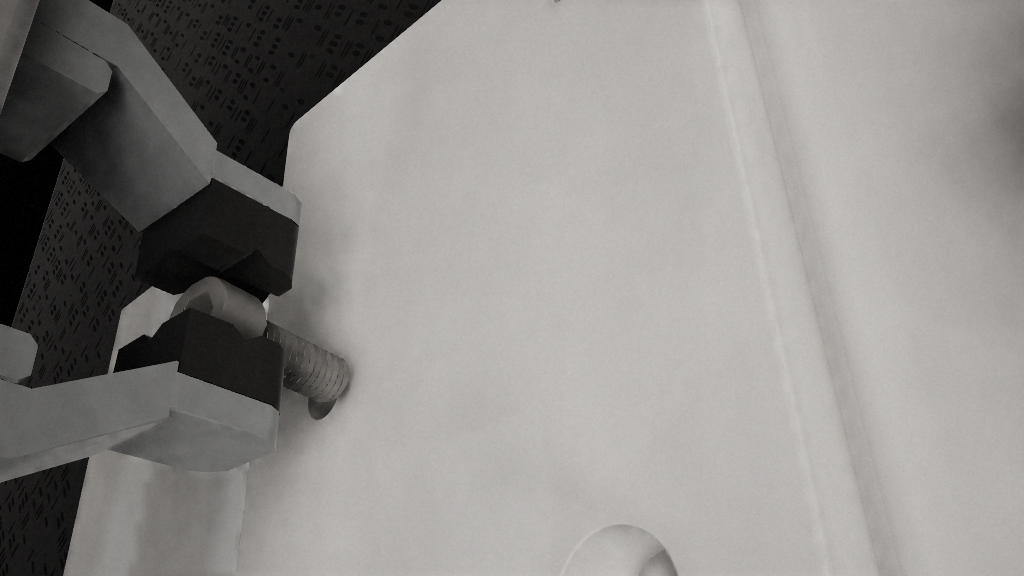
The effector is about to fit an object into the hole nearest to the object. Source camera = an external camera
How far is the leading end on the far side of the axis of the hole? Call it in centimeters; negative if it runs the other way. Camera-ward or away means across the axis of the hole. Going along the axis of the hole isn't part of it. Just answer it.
-0.44
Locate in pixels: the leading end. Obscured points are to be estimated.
(330,380)
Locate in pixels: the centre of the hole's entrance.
(323,393)
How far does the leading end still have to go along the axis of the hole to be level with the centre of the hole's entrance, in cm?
0.22 cm
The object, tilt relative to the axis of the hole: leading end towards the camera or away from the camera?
Away
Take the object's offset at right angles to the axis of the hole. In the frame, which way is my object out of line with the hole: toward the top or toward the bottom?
top
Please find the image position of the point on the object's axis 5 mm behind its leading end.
(309,370)
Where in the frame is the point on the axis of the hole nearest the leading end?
(312,390)
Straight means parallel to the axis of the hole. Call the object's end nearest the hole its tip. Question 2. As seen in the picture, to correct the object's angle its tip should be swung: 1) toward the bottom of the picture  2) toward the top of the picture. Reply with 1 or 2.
2
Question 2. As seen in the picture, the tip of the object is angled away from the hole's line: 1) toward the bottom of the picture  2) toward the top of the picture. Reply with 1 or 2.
1
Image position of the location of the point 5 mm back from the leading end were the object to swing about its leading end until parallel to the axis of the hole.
(306,371)
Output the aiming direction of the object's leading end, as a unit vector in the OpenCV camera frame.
[0.55, 0.41, 0.72]
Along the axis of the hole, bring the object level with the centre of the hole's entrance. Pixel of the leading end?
(341,384)
